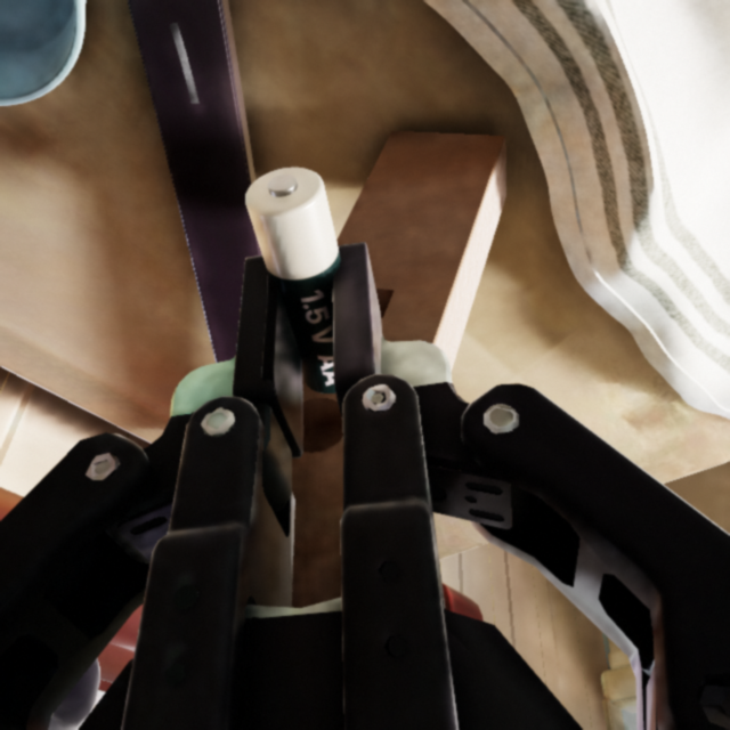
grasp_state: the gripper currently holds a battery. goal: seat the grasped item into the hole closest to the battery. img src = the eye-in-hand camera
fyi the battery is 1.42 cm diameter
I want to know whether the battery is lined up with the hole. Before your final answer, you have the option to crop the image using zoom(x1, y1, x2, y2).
zoom(120, 180, 480, 540)
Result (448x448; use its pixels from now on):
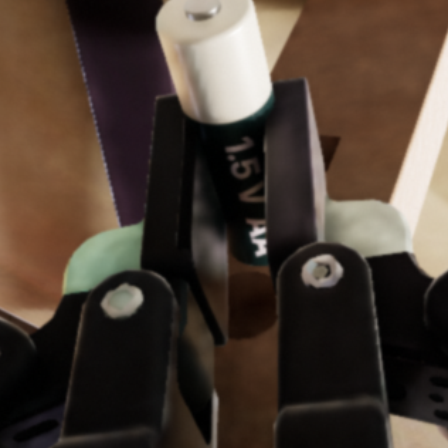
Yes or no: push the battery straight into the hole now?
No. Shift the battery 7.5 mm left and 2.9 mm closer to the camera. Then push it straight in.
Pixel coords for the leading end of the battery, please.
x=266, y=240
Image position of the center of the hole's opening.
x=244, y=304
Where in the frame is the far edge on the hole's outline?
x=234, y=273
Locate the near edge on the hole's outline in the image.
x=253, y=336
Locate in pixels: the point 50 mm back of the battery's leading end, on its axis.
x=201, y=4
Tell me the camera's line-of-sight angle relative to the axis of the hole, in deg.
38 degrees
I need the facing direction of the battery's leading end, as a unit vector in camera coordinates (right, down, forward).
[0.15, 0.67, 0.73]
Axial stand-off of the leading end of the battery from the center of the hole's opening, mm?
12.3 mm
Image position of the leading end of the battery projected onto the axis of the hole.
x=230, y=264
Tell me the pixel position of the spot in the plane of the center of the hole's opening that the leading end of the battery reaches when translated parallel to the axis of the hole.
x=278, y=280
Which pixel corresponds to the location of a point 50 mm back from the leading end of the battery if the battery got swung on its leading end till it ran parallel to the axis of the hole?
x=200, y=12
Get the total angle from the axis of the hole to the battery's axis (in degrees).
2 degrees
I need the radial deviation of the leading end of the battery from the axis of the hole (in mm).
8.0 mm
